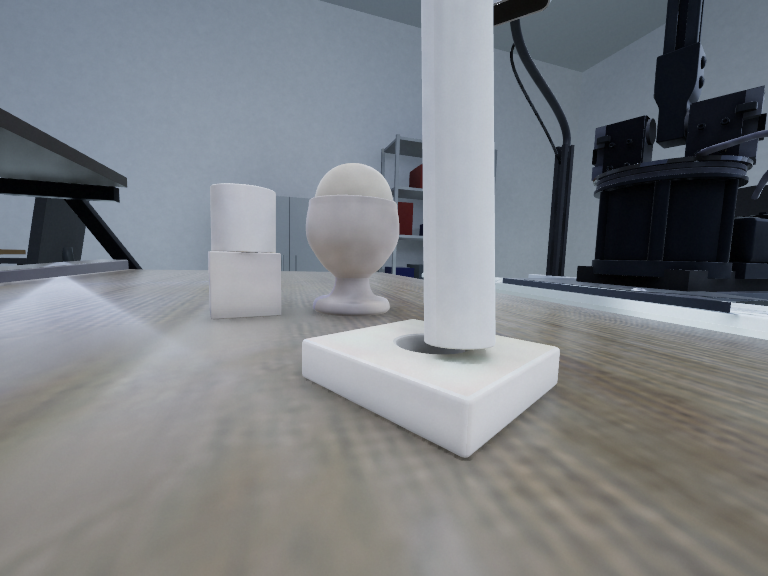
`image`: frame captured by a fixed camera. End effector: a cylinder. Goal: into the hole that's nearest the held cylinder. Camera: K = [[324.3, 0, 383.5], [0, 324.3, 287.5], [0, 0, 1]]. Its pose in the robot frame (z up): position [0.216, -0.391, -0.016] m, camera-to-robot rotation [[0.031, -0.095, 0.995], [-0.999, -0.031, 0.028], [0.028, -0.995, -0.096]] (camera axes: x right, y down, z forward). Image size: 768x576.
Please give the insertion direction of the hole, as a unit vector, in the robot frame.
[0.00, 0.00, -1.00]

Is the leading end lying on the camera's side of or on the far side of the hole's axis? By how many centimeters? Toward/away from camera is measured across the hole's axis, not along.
Camera's side, 0.7 cm

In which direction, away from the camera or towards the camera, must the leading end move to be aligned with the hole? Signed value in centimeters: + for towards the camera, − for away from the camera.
-0.7

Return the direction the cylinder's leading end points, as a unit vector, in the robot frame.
[-0.08, -0.03, -1.00]

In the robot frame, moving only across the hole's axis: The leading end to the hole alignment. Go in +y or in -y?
+y

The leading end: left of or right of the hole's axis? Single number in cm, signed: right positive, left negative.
0.6

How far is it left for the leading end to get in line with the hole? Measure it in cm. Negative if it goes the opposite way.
0.6

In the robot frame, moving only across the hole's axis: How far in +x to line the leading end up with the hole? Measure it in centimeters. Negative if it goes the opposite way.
0.8

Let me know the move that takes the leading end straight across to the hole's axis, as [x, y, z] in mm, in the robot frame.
[8.1, 4.7, 0.0]

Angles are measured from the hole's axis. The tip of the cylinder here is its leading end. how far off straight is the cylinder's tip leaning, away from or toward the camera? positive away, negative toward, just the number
-4°
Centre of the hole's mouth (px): (432, 342)
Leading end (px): (458, 342)
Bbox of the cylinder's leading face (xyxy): [424, 337, 495, 349]
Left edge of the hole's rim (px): (396, 339)
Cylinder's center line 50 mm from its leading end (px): (460, 107)
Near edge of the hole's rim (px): (430, 353)
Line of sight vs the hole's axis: 75°
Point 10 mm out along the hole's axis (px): (433, 301)
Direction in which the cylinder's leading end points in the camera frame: [0.00, 1.00, 0.02]
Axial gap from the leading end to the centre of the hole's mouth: 0.2 cm
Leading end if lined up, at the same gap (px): (432, 333)
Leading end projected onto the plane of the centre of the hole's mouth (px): (458, 353)
